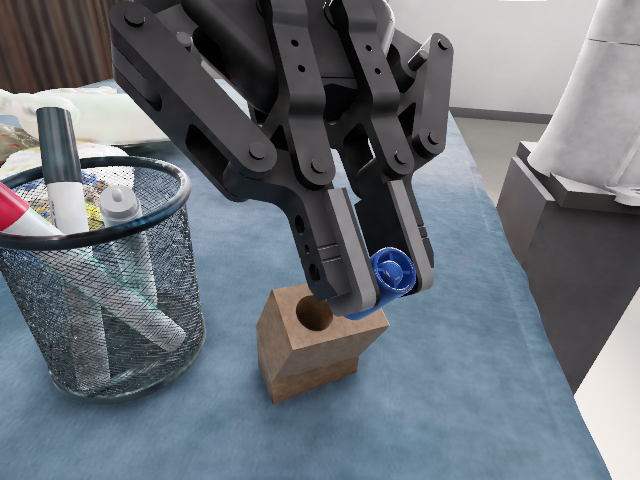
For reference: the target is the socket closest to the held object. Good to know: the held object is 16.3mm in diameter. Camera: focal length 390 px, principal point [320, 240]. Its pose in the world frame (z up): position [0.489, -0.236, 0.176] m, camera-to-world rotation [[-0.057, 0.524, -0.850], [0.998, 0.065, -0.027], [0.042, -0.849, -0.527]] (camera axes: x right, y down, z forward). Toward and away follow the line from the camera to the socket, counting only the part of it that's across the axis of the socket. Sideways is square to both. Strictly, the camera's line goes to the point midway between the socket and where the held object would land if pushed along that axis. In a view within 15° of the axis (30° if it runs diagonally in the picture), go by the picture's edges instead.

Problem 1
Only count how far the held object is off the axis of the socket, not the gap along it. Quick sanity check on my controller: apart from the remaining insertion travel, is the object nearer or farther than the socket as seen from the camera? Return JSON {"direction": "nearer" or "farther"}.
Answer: {"direction": "nearer"}
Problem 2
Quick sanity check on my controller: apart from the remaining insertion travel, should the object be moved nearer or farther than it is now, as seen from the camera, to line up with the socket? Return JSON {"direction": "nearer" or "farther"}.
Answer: {"direction": "farther"}
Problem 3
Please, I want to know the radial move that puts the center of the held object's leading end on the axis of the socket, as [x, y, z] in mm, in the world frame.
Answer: [-8.2, -5.2, 4.4]
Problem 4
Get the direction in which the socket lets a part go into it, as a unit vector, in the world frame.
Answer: [-0.31, -0.28, -0.91]
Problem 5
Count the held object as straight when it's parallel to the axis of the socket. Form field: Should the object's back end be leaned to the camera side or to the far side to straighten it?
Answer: The back end should be leaned 7° to the far side.
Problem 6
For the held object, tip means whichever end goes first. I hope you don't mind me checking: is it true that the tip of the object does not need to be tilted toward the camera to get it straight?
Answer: No
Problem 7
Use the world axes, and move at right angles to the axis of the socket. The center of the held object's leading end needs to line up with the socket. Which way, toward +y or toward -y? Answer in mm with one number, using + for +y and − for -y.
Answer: -5.2
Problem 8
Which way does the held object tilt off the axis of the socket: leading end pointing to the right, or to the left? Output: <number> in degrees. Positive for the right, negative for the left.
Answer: -9
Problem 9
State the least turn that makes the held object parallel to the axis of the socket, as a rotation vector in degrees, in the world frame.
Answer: [6, -10, 1]
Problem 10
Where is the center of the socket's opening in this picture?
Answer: [314, 312]
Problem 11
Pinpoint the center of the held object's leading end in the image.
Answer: [352, 299]
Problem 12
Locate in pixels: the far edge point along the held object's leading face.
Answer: [362, 284]
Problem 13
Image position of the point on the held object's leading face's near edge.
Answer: [340, 314]
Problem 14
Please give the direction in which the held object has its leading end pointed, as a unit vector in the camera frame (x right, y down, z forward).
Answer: [-0.37, 0.42, 0.83]
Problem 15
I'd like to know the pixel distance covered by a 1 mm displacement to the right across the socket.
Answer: 2.3
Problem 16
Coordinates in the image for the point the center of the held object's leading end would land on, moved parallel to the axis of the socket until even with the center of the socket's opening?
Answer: [325, 334]
